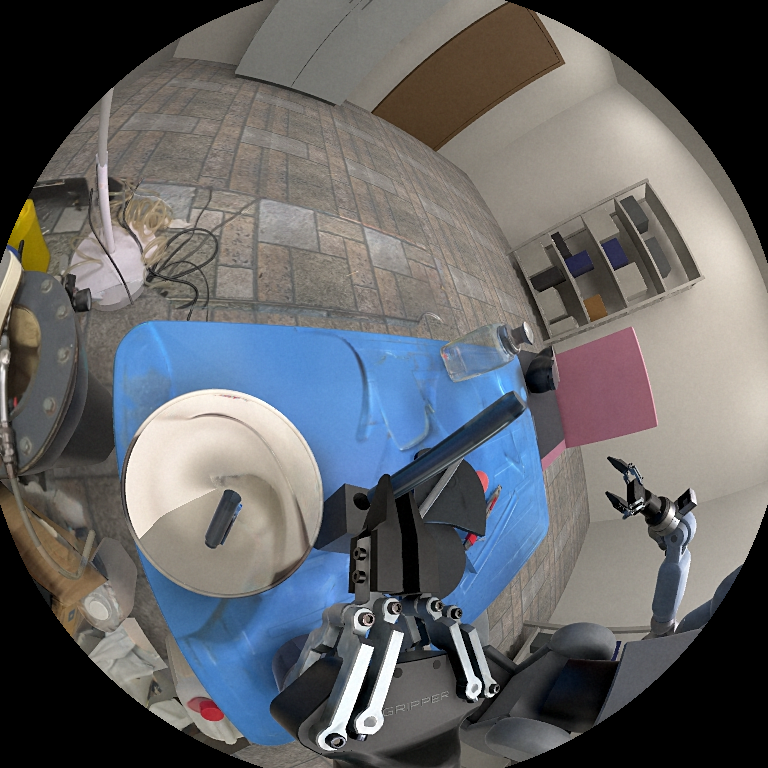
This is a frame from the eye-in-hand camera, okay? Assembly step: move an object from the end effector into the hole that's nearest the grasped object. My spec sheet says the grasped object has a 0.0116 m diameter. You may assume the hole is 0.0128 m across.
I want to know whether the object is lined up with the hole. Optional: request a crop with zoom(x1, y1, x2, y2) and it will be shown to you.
zoom(300, 450, 430, 580)
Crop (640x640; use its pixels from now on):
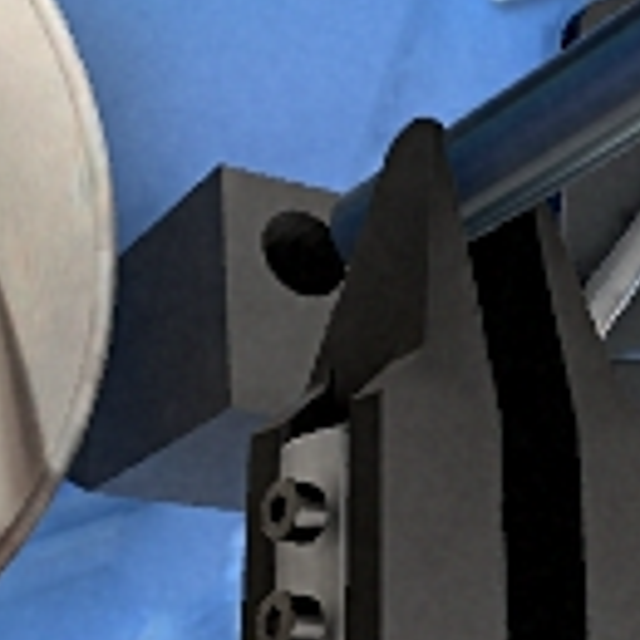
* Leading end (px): (372, 236)
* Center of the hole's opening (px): (304, 253)
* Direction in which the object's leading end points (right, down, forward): [-0.62, 0.62, 0.48]
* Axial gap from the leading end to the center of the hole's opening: 28 mm
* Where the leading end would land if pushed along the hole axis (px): (251, 324)
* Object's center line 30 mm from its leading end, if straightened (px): (542, 106)
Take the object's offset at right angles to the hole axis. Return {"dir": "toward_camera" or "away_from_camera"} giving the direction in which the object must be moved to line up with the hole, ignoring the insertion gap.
{"dir": "away_from_camera"}
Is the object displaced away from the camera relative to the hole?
No
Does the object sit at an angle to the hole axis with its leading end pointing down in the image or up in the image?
Up
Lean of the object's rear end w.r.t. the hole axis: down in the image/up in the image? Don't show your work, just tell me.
Down
